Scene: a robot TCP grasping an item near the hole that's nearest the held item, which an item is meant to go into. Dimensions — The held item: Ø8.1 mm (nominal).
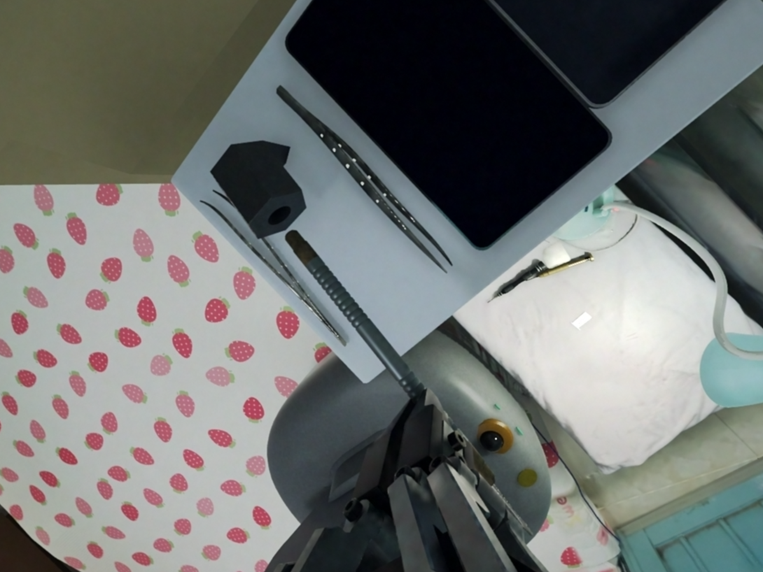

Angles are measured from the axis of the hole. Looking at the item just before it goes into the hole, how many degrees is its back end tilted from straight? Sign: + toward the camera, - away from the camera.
-4°

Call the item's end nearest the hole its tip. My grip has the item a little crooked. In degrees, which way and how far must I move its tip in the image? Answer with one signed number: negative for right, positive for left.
-2°

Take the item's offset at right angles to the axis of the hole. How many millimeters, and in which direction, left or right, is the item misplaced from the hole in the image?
1.3 mm, left

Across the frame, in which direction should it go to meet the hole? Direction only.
right

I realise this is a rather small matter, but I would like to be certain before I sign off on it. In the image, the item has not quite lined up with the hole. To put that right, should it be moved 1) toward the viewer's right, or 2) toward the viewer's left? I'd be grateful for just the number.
1

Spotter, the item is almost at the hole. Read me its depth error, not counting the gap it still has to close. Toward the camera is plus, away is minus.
+6.2 mm
